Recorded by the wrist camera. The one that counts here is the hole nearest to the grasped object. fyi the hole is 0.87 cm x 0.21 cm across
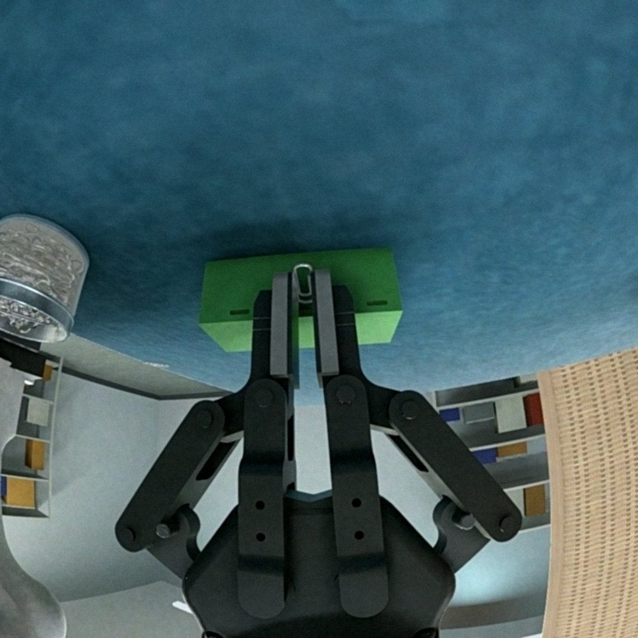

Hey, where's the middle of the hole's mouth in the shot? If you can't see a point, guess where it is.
(307, 307)

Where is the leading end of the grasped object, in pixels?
(306, 302)

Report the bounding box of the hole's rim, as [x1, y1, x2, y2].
[296, 304, 318, 310]

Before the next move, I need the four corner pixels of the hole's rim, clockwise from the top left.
(296, 305), (317, 304), (318, 309), (296, 310)

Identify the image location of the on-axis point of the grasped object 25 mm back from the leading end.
(301, 270)

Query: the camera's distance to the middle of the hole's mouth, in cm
13.3 cm

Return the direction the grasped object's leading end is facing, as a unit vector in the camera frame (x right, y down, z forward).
[0.04, 0.40, 0.92]

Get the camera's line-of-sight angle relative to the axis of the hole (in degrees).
26 deg

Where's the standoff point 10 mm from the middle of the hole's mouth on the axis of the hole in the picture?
(304, 296)

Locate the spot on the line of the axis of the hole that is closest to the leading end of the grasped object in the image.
(307, 307)

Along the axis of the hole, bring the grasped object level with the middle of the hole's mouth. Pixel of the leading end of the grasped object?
(306, 302)

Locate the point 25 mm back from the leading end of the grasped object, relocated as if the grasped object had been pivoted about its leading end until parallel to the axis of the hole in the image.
(299, 270)

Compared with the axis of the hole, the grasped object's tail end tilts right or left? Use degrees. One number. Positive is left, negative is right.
-1

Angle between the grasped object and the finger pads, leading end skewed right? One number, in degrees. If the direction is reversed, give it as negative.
0

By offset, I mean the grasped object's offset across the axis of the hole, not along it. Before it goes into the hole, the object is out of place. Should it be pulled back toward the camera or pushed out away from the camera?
Pulled back
